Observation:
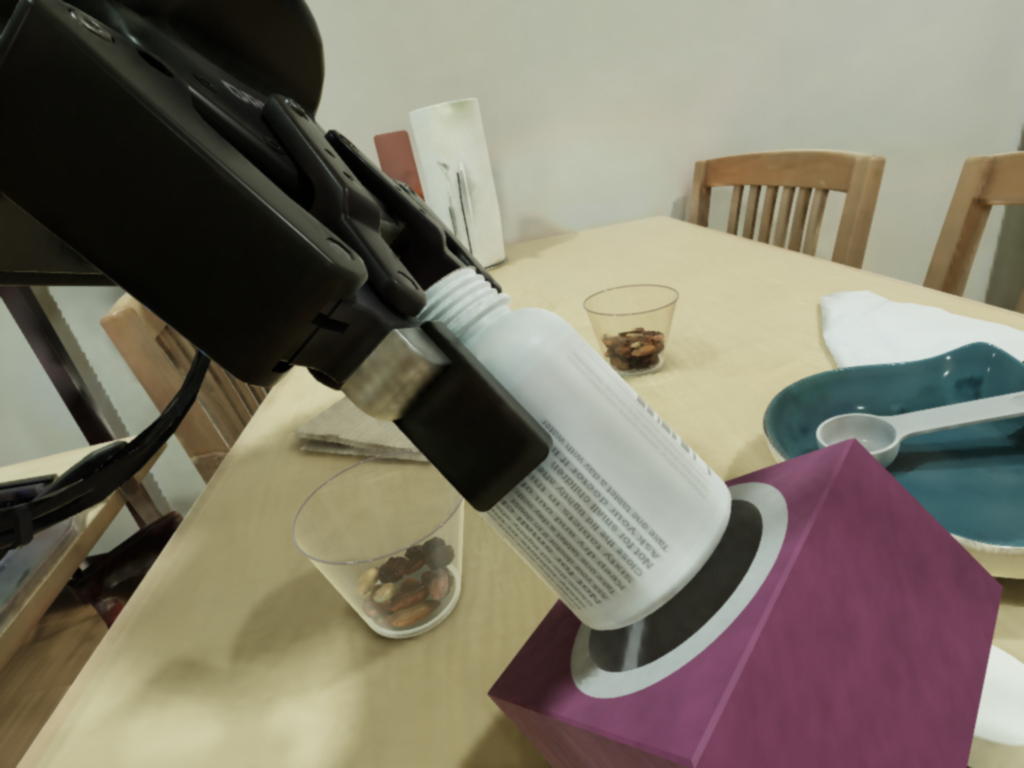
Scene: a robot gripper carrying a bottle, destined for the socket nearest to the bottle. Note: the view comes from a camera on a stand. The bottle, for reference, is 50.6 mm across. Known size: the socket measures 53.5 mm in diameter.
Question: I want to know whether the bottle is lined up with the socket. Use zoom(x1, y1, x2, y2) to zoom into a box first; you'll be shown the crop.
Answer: zoom(320, 178, 910, 768)
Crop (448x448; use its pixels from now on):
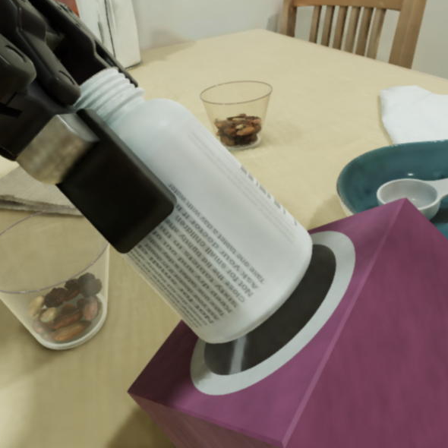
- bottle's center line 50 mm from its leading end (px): (154, 181)
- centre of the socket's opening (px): (265, 303)
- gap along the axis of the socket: 2.8 mm
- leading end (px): (256, 287)
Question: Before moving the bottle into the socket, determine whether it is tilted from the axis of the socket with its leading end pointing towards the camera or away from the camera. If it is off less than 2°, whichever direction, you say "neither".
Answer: neither
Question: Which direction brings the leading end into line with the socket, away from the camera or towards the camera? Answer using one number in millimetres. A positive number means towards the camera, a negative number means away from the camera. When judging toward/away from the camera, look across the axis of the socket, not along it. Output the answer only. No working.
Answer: 8.0
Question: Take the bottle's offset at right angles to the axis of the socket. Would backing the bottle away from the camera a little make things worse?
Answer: Yes
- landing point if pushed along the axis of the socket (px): (262, 293)
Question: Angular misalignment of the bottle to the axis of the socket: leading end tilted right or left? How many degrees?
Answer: right, 1°
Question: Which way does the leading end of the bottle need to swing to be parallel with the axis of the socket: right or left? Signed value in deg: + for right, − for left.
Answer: -1
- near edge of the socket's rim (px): (295, 336)
